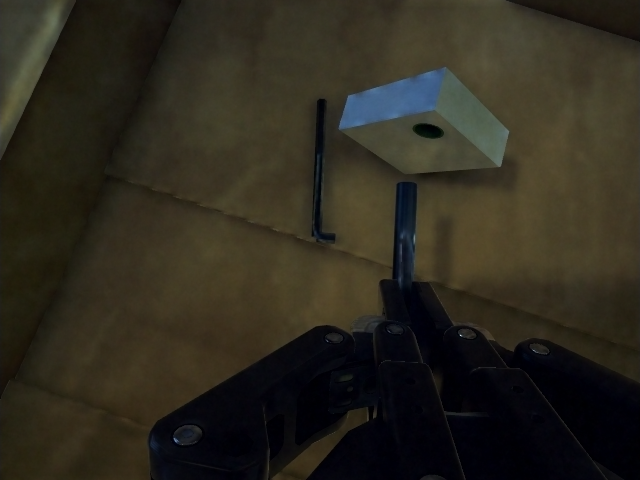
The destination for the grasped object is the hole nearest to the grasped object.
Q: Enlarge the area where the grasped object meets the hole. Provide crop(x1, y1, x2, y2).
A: crop(300, 100, 510, 310)
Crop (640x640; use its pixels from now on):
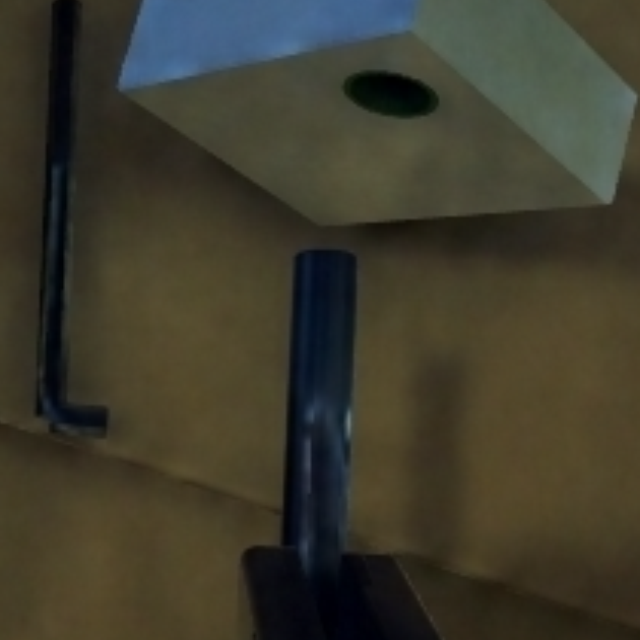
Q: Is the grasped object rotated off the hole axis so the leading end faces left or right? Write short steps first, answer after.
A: Leading end at [326, 255]
30 mm back along its center line: [316, 483]
If it were straight, that would be at [267, 473]
The difference has a component of 50.1 px right
At about 7.92 px/mm, that's 50.1 / 7.92 = 6.3 mm
Its tail end leans asin(6.3 / 30) = 12° that way, so its leading end points left
Final answer: Left
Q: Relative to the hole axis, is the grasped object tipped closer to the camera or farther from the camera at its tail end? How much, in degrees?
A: Farther, 5°
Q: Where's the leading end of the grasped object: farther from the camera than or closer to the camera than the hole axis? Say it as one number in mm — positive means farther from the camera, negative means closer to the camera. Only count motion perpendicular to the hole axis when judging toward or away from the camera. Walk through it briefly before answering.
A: Leading end at [326, 255], hole at [390, 94]
Gap along the axis ≈ 24.5 mm
Pushed straight in, it lands at [371, 86]
Its miss has a component of 4.6 px closer to the camera
Scale that way ≈ 3.41 px/mm
Offset = 4.6 / 3.41 = 1.3 mm
Final answer: -1.3
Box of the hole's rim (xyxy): [349, 74, 431, 114]
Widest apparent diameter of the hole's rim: 84 px
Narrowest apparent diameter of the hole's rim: 38 px
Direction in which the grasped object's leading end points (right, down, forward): [0.06, -0.99, 0.10]
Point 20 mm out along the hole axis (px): [353, 232]
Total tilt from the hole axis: 13°
